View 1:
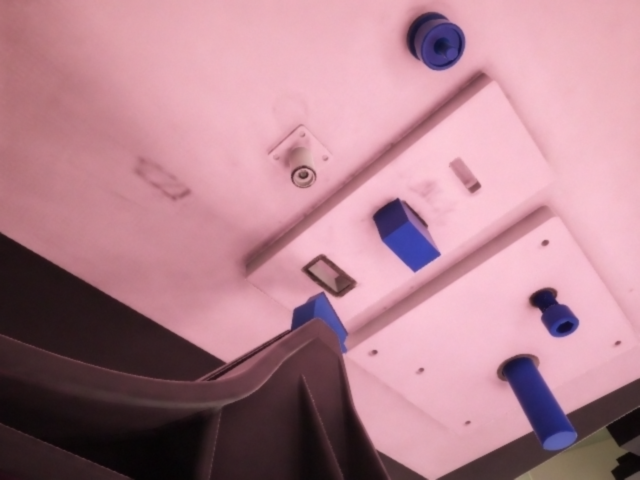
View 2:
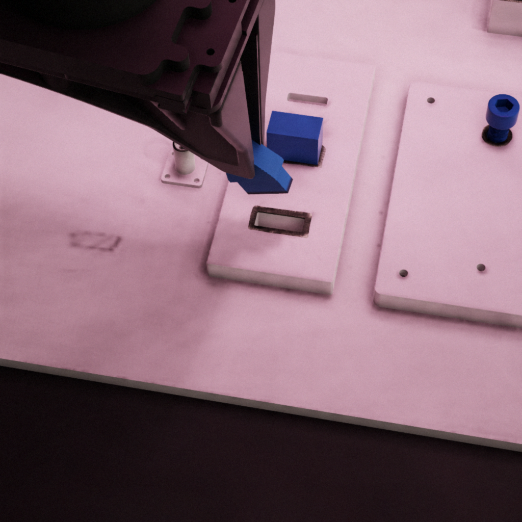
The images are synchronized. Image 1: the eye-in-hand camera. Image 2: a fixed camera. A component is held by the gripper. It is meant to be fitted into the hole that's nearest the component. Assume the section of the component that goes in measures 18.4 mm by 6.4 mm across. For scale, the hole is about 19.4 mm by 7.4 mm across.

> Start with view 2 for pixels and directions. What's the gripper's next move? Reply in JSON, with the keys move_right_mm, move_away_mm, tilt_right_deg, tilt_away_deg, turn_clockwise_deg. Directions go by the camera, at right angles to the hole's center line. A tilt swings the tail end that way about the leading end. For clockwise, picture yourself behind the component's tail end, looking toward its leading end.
{"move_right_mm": 3.3, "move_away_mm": 0.8, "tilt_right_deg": 28, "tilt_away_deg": -2, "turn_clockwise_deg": -9}
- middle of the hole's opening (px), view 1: [329, 277]
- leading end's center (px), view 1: [328, 315]
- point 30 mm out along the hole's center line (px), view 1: [339, 331]
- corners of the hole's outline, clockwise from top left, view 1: [307, 269], [320, 259], [351, 284], [337, 294]
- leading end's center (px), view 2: [270, 186]
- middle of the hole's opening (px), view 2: [279, 221]
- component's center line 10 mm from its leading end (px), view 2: [257, 171]
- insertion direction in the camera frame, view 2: [0.02, 0.57, 0.82]
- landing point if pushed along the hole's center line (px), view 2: [271, 223]
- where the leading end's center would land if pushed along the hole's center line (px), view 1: [322, 275]
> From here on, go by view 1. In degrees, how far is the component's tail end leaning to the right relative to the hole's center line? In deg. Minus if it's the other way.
-18.5
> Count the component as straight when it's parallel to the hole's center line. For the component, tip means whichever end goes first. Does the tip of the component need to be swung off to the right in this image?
No.
